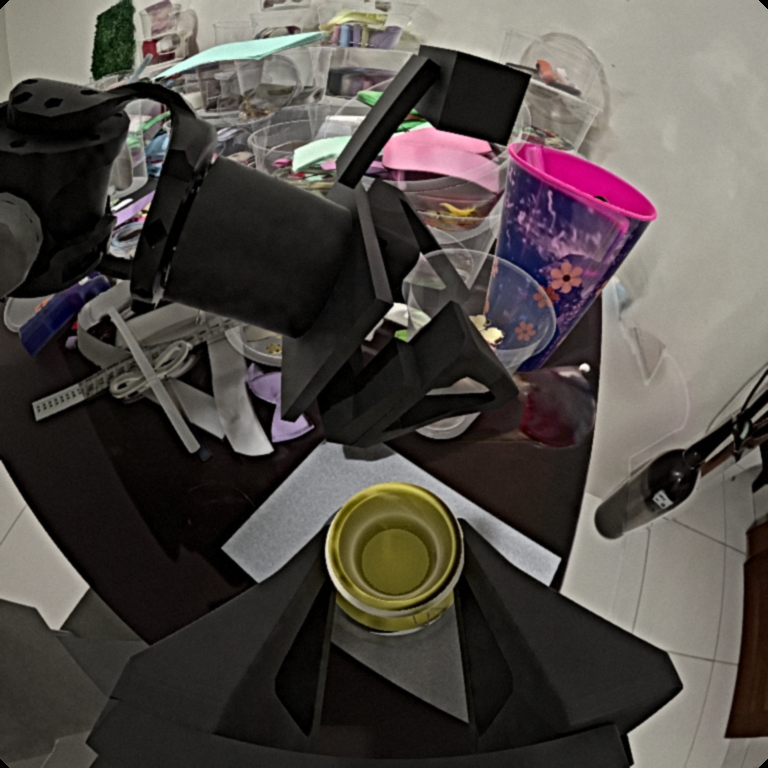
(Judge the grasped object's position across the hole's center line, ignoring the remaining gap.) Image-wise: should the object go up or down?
Down

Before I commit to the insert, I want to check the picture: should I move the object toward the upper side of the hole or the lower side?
Move it toward the lower side in the picture.

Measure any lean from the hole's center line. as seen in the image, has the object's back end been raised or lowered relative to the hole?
it's been lowered.

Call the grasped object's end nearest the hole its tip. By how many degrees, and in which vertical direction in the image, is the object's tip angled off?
6° up

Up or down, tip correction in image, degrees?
Down 6°

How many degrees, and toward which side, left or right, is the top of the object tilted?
9 degrees, left

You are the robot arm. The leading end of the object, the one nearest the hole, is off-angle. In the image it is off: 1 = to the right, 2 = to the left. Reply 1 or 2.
1
